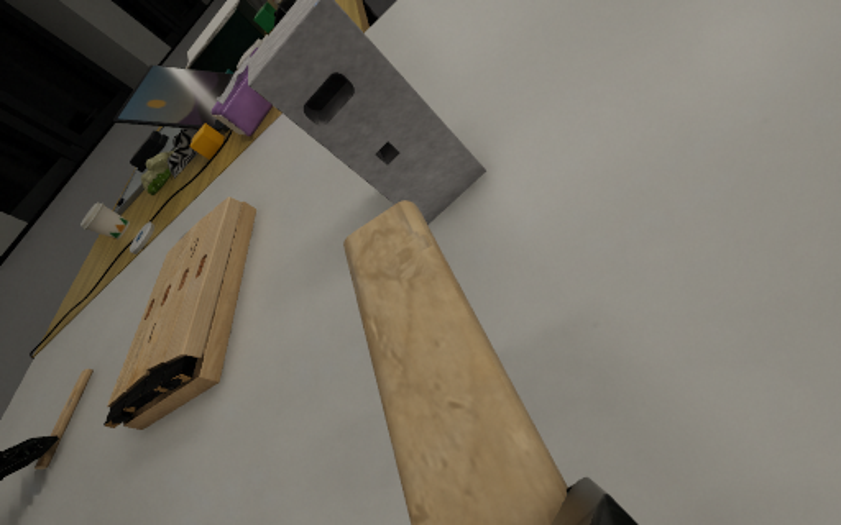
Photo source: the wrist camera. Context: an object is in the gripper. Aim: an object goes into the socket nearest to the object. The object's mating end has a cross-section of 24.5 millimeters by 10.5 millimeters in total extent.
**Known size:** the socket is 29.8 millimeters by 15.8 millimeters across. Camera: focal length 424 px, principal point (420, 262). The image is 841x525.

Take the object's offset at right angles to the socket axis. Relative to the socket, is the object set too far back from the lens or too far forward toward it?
Too far forward toward the lens, 6.7 mm.

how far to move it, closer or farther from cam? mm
farther, 6.7 mm

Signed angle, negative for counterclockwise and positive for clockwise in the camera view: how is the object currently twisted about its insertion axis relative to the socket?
12°

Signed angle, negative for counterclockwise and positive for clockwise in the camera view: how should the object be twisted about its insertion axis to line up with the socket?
-12°

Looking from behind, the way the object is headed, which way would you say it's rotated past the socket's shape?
Clockwise.
